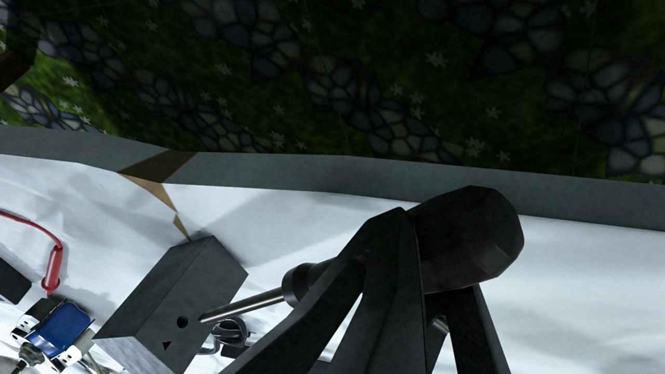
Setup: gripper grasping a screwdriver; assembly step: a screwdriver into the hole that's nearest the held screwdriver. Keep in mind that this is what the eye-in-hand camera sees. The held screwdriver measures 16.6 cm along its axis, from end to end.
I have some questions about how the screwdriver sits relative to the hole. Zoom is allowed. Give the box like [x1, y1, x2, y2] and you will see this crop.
[140, 260, 250, 370]
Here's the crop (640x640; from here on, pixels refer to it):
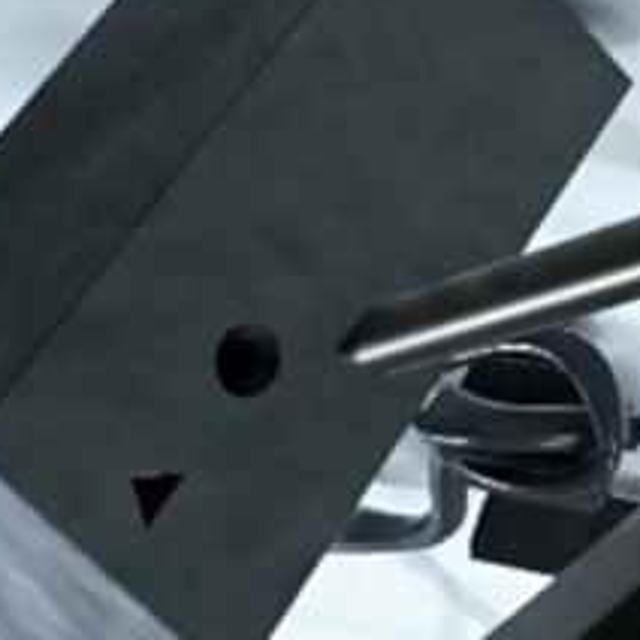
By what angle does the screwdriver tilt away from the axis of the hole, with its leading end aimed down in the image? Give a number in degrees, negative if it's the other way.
5
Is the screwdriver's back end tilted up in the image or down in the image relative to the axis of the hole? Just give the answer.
Up
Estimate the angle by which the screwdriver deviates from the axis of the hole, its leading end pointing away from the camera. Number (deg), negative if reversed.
9
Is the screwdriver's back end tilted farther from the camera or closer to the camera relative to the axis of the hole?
Closer
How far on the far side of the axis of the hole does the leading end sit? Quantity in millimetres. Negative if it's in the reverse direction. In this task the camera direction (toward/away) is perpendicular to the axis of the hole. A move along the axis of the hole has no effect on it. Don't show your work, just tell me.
-2.3
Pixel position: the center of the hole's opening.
(248, 359)
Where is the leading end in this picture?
(347, 350)
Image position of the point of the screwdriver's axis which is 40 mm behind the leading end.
(592, 271)
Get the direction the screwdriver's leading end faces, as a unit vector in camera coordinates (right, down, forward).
[-0.64, 0.34, 0.69]
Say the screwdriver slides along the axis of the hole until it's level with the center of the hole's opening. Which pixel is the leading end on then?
(224, 363)
